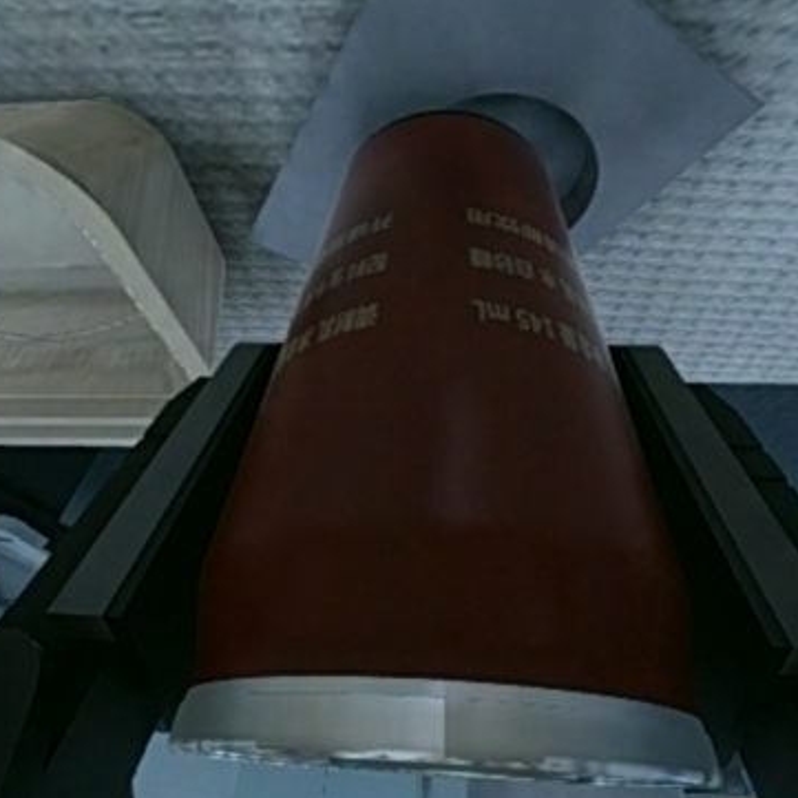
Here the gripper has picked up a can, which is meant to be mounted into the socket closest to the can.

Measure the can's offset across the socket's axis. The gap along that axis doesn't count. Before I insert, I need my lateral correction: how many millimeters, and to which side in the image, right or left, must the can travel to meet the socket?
13.2 mm, right
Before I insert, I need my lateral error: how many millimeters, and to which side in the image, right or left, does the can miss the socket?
13.2 mm, left
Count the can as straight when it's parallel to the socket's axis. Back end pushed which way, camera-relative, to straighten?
Away from the camera.
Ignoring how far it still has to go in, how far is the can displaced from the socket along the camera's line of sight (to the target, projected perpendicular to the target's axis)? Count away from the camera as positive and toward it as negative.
-6.3 mm
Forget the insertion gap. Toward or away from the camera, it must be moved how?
Away from the camera
